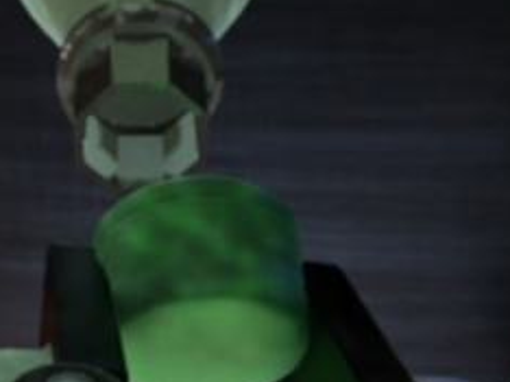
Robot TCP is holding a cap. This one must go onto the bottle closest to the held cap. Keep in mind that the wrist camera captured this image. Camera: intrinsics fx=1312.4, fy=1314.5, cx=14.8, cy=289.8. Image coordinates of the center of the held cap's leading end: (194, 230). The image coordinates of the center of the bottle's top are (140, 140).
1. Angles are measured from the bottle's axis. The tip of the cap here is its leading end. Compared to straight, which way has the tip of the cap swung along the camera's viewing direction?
Toward the camera

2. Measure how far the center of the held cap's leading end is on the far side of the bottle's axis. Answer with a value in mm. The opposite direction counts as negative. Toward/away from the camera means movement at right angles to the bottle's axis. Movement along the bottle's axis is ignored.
-2.5

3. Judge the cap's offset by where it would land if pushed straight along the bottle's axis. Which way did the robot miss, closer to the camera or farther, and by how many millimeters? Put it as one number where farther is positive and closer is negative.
-2.5 mm

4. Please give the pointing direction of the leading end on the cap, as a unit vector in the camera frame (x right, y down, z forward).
[0.01, -0.83, 0.55]

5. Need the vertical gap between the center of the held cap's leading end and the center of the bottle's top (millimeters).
25.9

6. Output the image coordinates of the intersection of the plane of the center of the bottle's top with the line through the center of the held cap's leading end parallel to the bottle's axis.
(185, 122)

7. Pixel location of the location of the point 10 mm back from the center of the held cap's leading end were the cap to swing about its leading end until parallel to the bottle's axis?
(197, 279)
